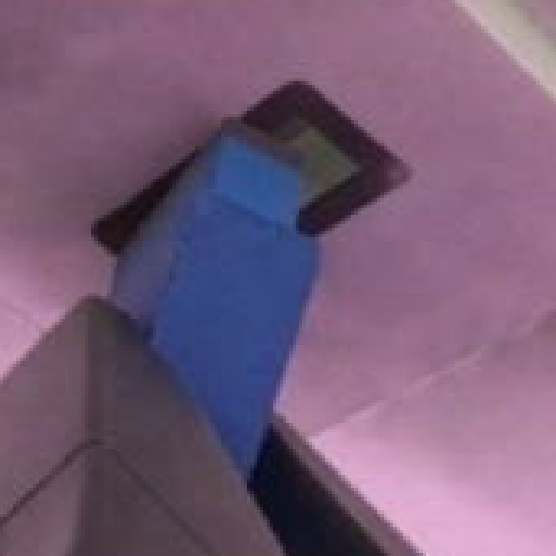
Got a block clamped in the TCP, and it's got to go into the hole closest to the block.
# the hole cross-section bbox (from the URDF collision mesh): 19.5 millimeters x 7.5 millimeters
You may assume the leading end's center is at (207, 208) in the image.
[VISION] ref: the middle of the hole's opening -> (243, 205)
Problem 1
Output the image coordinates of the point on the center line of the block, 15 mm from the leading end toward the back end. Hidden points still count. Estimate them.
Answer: (175, 360)
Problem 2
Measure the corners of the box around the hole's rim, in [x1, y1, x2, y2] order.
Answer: [125, 113, 368, 285]
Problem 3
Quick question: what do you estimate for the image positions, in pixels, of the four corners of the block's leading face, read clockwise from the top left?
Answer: (227, 113), (305, 154), (189, 292), (117, 258)
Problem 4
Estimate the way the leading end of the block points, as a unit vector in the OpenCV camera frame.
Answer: [0.06, -0.68, 0.73]
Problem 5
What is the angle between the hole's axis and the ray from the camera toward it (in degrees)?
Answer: 44°
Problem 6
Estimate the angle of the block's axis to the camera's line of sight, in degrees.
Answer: 45°
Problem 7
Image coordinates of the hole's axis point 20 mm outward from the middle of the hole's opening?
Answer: (204, 410)
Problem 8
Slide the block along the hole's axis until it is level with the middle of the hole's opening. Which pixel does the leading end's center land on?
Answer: (210, 195)
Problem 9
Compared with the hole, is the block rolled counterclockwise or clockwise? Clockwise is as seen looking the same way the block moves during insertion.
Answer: counterclockwise
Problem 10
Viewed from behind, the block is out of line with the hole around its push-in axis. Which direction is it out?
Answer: Counterclockwise
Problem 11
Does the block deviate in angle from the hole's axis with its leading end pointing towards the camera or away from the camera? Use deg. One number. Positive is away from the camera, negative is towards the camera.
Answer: 0
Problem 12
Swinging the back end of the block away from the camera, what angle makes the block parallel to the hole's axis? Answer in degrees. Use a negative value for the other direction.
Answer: 0
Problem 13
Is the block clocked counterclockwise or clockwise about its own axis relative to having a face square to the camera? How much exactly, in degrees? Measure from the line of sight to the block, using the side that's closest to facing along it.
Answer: clockwise, 20°
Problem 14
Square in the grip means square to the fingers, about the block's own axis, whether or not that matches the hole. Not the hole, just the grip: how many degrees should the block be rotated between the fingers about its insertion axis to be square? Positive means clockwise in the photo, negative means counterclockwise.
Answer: 13°
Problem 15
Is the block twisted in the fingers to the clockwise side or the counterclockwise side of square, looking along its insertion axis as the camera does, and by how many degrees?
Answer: the counterclockwise side, 13 degrees
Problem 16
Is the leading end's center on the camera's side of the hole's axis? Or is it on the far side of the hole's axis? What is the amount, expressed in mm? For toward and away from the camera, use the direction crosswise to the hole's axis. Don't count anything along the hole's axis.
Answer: camera's side, 0.3 mm
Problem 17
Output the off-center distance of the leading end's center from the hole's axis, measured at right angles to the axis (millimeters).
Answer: 2.7 mm
